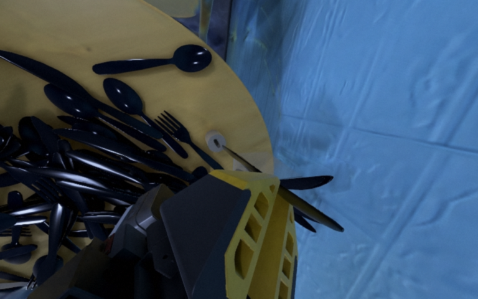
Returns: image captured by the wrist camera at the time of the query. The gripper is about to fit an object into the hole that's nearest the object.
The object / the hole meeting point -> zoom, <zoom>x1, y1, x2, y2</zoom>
<zoom>170, 90, 270, 190</zoom>
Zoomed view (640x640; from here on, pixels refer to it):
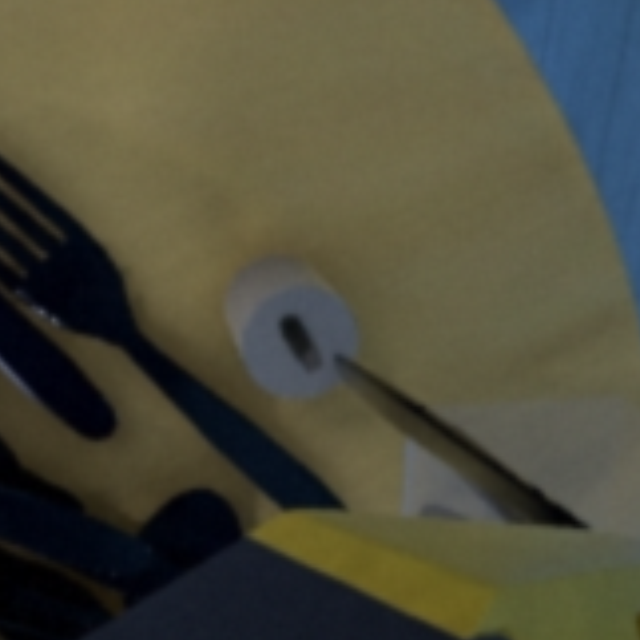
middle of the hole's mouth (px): (301, 343)
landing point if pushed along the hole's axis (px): (329, 351)
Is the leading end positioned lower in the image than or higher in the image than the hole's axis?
lower
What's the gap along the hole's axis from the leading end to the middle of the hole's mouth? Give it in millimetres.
Unclear at this size: about 2 to 25 mm. A closer look would settle it.
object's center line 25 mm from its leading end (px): (380, 397)
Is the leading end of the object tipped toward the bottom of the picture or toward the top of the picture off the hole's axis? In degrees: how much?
4.0 deg down
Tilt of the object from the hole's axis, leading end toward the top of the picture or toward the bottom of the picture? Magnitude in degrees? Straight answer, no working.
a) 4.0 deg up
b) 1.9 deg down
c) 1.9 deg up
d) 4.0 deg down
d
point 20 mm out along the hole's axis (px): (318, 370)
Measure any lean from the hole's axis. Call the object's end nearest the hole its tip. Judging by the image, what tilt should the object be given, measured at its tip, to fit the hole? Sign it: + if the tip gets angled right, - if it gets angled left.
5.7°
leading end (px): (341, 368)
